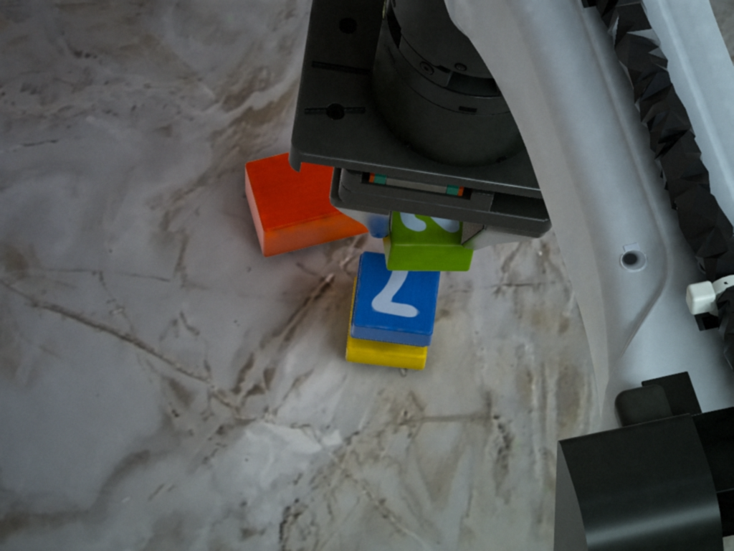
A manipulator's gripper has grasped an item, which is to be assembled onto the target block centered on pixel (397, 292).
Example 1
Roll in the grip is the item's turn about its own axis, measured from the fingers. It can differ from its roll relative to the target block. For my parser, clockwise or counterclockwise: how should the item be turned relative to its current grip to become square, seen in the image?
clockwise
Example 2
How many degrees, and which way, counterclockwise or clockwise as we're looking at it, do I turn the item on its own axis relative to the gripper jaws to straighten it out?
11 degrees clockwise
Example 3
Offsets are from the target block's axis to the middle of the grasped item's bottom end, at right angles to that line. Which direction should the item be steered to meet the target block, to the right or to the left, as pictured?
It should be steered to the left.
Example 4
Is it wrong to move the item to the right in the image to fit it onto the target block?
Yes
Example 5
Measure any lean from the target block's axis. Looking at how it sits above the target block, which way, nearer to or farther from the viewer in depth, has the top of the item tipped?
Away from the viewer
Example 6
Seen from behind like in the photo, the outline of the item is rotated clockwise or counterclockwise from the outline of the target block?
counterclockwise
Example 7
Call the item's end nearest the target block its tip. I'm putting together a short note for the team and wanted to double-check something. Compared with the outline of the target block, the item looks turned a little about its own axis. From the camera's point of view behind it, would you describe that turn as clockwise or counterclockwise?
Counterclockwise
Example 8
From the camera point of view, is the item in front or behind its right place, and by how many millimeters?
Behind, 11.1 mm
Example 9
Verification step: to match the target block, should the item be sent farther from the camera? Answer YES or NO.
NO
